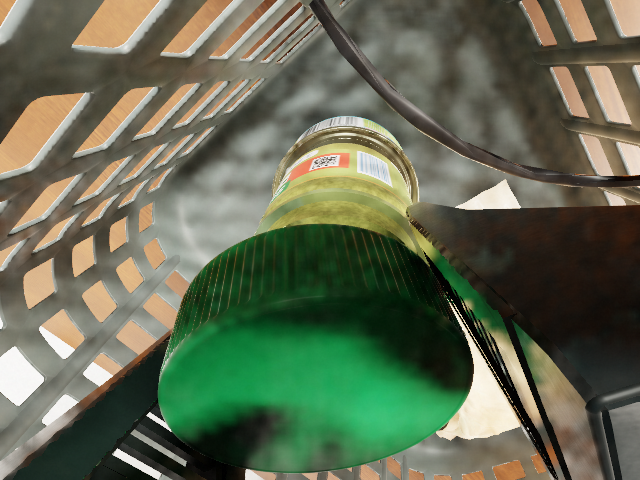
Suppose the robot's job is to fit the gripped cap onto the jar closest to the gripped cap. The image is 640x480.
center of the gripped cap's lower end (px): (314, 331)
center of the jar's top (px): (334, 294)
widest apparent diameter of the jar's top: 178 px
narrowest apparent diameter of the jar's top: 140 px
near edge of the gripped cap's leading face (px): (326, 222)
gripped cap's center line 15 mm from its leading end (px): (319, 385)
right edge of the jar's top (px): (423, 304)
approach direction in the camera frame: [0.09, -0.50, 0.86]
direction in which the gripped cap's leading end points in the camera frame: [-0.09, -0.58, 0.81]
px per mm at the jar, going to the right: 3.0
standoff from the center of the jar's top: 26.2 mm
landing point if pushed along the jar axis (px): (322, 272)
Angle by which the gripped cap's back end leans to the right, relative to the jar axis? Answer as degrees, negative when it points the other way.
10
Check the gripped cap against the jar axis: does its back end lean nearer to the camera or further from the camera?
further
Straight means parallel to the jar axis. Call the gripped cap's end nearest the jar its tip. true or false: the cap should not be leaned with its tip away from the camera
false
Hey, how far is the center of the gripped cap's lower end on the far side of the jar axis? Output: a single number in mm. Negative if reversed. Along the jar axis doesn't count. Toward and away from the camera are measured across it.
-8.5
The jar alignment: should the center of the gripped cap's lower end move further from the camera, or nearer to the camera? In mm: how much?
8.5 mm further
